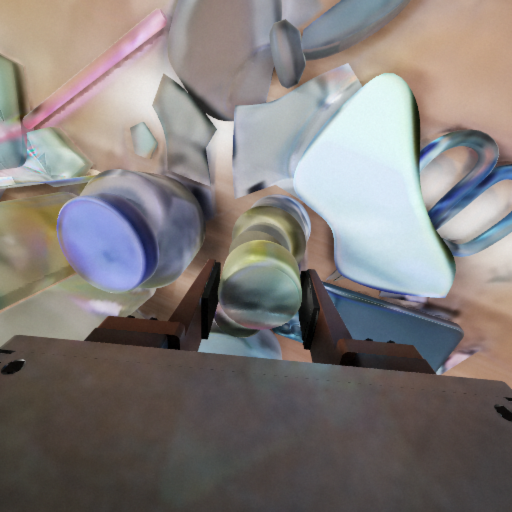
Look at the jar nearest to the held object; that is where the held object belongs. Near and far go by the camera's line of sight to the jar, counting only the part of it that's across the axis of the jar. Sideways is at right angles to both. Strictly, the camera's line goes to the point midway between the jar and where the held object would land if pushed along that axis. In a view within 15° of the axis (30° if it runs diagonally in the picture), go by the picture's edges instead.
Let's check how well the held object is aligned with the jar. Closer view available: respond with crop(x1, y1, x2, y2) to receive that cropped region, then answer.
crop(190, 220, 330, 360)
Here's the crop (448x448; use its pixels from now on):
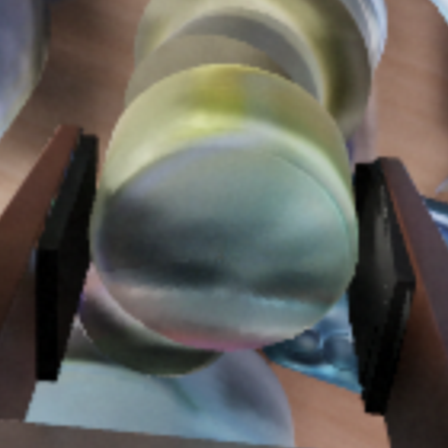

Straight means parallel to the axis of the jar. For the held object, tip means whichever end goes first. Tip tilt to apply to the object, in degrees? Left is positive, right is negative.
-13°

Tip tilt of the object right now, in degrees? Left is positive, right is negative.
+13°
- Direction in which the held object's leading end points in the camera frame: [0.05, -0.49, 0.87]
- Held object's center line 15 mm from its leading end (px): (225, 226)
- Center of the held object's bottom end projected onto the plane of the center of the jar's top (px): (236, 160)

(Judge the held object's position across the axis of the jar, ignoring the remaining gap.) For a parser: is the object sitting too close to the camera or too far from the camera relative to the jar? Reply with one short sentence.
It is too far from the camera.

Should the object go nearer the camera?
Yes
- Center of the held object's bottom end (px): (227, 178)
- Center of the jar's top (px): (214, 125)
